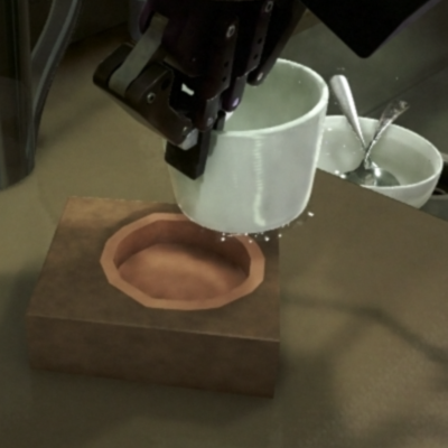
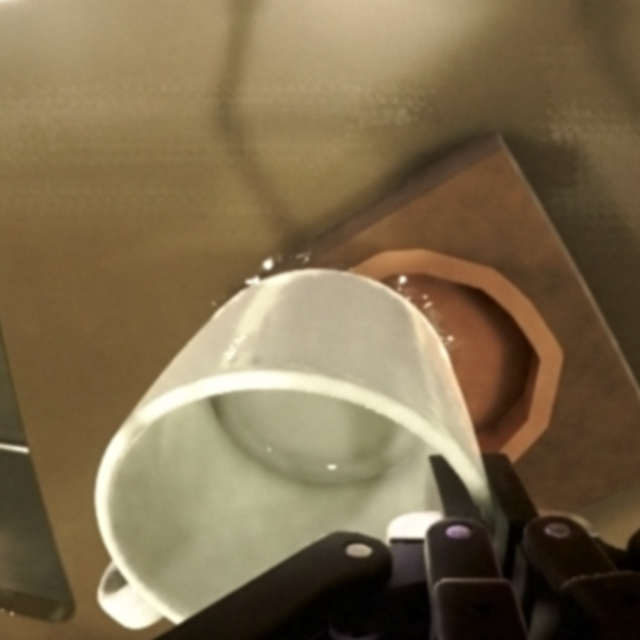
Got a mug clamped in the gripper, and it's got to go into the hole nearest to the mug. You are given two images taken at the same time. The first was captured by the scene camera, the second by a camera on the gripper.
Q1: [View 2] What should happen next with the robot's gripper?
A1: Tilt the mug's back end 4 degrees left, pivoting on its leading end. Move the mug 3.07 cm right and 1.52 cm to the far side. Then push it straight in.
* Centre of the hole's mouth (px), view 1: (180, 257)
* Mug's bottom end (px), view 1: (240, 201)
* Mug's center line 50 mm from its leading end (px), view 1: (239, 125)
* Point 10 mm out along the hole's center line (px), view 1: (180, 244)
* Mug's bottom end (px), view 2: (326, 378)
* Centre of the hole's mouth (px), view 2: (423, 383)
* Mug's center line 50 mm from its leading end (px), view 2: (304, 490)
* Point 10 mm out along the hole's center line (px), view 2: (421, 398)
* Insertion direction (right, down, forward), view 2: [0.14, -0.52, 0.84]
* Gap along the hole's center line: 3.58 cm
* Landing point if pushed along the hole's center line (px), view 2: (344, 326)
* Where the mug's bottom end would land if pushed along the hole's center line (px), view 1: (236, 251)
